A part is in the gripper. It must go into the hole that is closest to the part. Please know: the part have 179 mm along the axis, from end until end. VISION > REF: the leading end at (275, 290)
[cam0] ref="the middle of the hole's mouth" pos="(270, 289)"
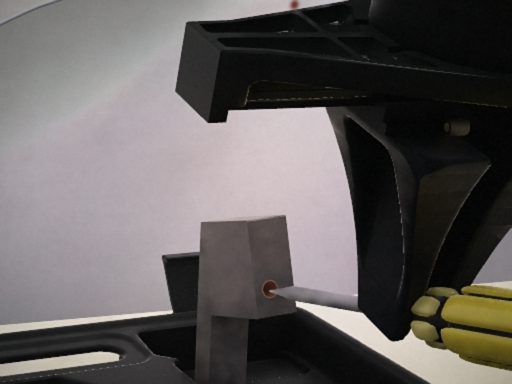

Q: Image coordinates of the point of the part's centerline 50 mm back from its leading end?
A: (354, 303)
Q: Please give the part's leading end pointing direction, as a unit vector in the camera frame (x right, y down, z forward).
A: [-0.48, -0.02, 0.88]
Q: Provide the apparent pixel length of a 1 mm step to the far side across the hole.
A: 2.4
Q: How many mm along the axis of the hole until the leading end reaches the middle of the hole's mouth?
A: 7 mm
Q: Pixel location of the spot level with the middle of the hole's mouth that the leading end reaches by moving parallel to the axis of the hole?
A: (265, 289)
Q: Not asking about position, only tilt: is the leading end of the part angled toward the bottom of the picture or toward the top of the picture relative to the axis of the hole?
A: up
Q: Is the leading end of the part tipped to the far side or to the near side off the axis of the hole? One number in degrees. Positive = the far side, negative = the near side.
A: 0
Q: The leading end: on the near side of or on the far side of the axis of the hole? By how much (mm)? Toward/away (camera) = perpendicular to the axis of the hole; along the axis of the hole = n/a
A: near side, 2 mm
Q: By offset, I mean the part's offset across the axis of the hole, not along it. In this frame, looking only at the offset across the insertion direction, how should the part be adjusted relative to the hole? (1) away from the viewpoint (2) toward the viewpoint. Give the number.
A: 1
